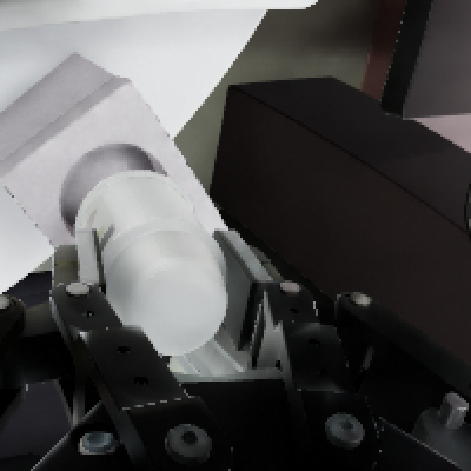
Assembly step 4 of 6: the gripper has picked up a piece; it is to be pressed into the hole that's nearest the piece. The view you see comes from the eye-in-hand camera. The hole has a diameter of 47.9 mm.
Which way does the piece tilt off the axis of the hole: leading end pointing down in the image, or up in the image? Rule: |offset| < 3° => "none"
none

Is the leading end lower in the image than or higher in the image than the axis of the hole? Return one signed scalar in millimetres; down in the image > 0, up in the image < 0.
5

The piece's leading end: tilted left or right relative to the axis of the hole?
Right

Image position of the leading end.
[136, 230]

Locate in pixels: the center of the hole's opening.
[116, 199]

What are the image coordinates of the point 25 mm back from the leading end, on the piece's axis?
[148, 252]

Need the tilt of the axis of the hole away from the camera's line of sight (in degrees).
21°

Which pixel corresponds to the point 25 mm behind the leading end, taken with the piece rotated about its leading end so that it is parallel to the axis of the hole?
[156, 254]

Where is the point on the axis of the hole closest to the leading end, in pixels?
[133, 218]

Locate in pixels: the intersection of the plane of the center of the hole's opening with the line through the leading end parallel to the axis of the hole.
[120, 210]
